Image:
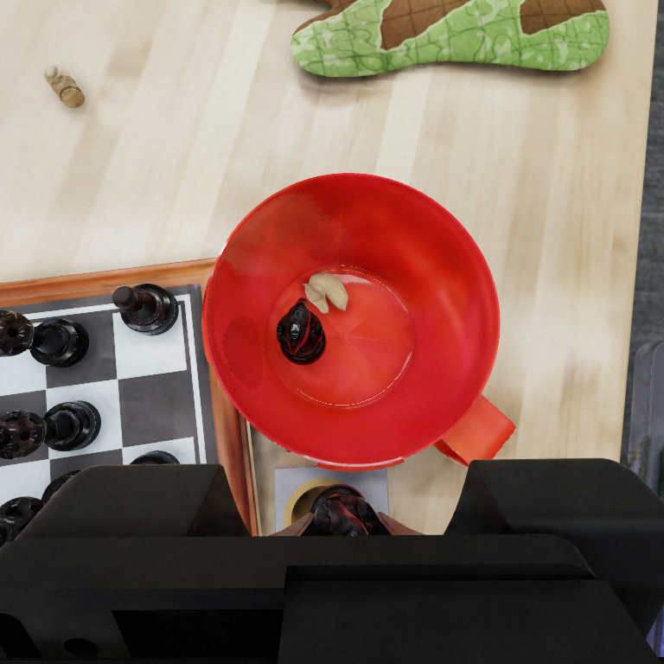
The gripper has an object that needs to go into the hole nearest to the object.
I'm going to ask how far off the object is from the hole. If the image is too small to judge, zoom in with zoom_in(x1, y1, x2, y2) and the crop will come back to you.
zoom_in(200, 464, 400, 664)
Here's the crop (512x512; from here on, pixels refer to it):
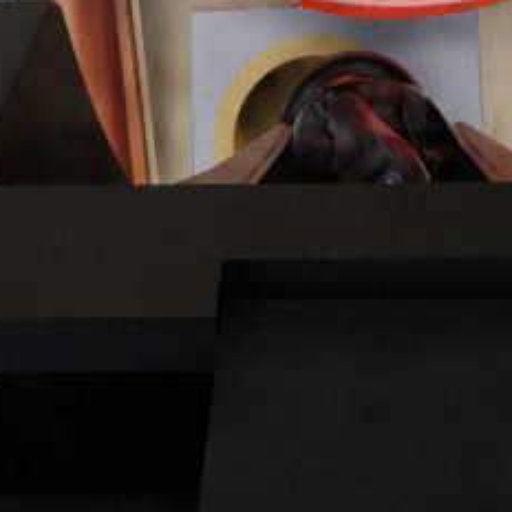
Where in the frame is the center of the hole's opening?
(314, 141)
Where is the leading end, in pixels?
(356, 137)
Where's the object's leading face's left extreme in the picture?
(277, 155)
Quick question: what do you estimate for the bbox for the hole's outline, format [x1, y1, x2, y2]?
[232, 55, 395, 229]
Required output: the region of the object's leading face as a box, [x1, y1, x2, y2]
[276, 50, 436, 230]
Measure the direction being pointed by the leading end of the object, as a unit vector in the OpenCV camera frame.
[-0.02, 0.37, 0.93]
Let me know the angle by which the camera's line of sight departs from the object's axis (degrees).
5.6°
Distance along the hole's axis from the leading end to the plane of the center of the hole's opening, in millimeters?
3.6 mm
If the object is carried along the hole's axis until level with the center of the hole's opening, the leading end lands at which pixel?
(355, 131)
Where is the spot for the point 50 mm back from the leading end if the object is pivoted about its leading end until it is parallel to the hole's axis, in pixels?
(385, 257)
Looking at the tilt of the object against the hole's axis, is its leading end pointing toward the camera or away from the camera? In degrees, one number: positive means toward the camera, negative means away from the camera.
-12.7
